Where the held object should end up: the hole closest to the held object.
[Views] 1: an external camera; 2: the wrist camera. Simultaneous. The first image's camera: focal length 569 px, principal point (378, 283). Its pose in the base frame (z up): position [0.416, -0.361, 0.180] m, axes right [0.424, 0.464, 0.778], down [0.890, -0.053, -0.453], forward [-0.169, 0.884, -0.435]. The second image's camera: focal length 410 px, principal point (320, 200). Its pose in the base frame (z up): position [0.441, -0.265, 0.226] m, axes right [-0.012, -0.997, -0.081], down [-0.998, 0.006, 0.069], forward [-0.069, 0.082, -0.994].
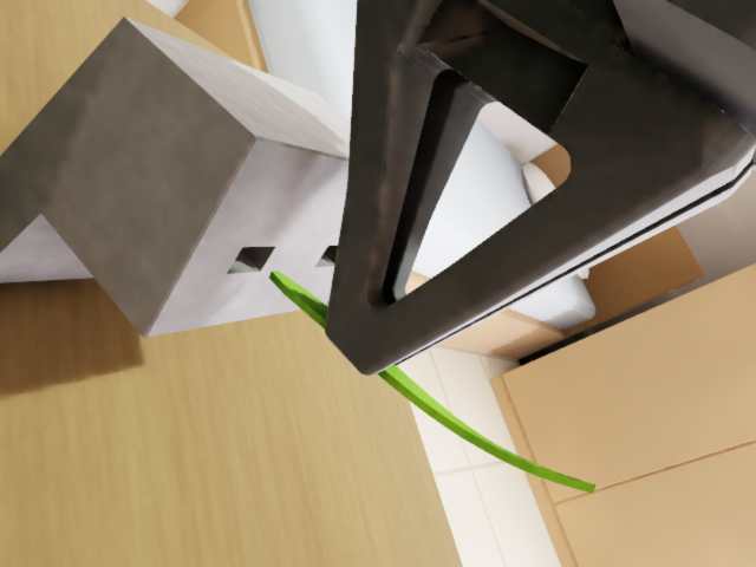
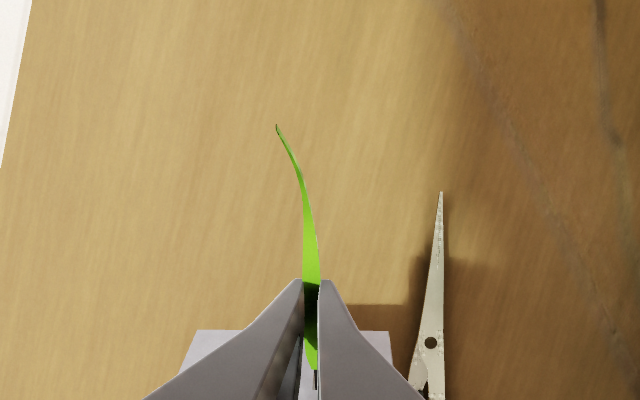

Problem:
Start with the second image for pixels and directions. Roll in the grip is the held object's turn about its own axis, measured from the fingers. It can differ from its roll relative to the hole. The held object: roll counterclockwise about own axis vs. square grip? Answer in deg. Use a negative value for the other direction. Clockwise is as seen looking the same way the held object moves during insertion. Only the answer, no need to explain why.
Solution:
+2
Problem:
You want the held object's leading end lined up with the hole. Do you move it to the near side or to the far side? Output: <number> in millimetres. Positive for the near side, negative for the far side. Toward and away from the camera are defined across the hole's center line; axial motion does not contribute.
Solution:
+2
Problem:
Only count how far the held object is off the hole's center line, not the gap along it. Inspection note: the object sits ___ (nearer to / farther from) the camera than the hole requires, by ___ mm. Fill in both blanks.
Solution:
Farther from, 2 mm
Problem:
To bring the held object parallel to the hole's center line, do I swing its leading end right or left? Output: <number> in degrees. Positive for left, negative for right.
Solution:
0
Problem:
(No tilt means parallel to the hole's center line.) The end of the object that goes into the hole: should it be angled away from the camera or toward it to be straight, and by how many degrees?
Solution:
Toward the camera, 7°
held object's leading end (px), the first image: (272, 273)
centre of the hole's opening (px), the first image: (251, 259)
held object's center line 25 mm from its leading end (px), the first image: (348, 335)
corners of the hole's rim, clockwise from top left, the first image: (242, 247), (275, 246), (260, 271), (226, 274)
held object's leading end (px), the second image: (314, 366)
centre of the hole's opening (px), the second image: (331, 379)
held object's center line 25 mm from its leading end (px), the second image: (311, 312)
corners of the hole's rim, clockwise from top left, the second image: (313, 369), (350, 369), (350, 390), (312, 389)
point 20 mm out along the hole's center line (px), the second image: (329, 331)
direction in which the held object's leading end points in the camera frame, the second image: [0.03, 0.83, 0.55]
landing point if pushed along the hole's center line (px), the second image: (315, 375)
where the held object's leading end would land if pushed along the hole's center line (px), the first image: (263, 264)
